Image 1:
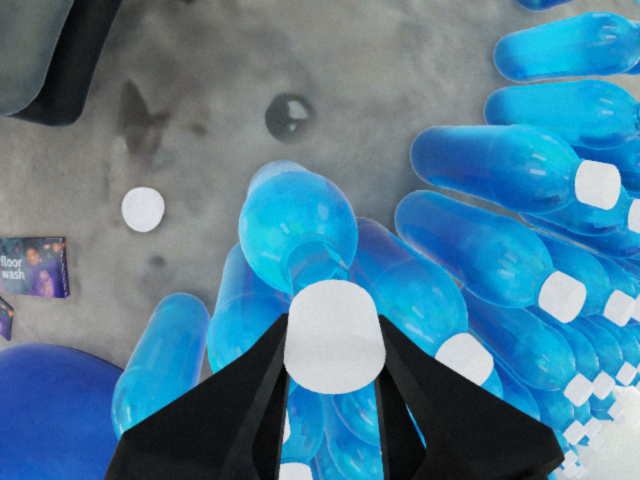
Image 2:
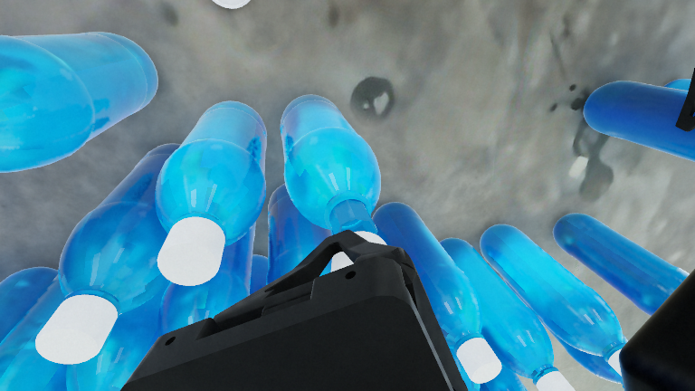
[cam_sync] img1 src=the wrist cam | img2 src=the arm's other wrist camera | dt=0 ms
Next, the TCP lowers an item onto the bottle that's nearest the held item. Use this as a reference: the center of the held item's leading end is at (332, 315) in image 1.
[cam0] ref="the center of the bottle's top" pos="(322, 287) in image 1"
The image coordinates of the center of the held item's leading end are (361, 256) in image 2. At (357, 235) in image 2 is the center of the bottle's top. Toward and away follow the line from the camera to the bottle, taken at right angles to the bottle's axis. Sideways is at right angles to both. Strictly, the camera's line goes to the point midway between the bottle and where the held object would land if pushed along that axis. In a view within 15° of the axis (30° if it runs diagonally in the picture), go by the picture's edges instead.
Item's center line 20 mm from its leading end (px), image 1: (334, 357)
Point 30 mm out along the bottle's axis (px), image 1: (340, 327)
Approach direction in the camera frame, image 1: [-0.18, -0.30, 0.94]
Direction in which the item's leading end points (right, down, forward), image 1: [0.00, -0.44, 0.90]
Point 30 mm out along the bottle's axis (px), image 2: (370, 268)
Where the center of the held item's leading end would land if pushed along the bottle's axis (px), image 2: (353, 237)
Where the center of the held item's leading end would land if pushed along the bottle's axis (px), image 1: (322, 292)

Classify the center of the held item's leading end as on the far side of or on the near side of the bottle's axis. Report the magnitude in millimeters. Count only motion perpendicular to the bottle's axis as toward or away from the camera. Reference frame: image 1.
Far side, 2.2 mm

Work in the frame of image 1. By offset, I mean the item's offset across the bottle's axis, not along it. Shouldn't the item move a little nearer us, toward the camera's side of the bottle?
Yes

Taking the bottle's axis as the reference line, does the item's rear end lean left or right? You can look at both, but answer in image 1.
Left

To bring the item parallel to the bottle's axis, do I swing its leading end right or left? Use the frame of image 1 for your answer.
Left

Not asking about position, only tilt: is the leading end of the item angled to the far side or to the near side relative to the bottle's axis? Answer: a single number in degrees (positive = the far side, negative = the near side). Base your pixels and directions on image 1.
-5

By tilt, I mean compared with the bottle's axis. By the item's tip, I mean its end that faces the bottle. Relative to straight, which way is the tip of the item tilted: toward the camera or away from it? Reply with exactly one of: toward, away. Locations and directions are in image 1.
toward
